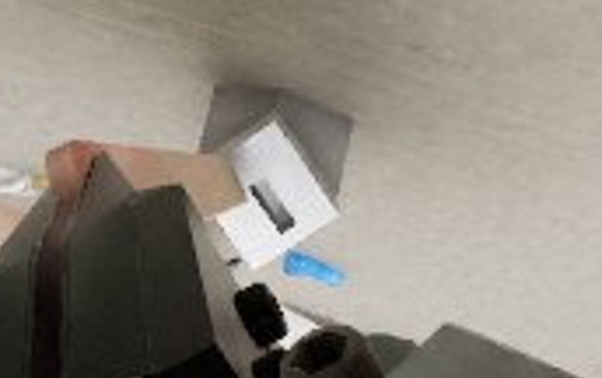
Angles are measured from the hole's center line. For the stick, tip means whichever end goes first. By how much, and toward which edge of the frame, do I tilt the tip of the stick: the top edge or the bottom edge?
10° toward the top edge

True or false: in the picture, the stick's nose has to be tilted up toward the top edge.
True

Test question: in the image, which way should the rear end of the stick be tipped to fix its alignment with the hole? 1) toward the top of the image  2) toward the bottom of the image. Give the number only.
2

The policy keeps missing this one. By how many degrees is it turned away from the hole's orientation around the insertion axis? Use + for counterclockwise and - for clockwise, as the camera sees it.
-7°

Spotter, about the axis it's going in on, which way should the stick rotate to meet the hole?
Counterclockwise

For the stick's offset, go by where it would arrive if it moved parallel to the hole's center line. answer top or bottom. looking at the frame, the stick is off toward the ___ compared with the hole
top

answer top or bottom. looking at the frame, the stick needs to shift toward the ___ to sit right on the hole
bottom

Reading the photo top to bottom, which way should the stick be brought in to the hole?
Toward the bottom

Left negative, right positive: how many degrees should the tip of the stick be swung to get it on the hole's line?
-2°

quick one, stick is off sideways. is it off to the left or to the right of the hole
to the left

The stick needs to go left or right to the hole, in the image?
Right
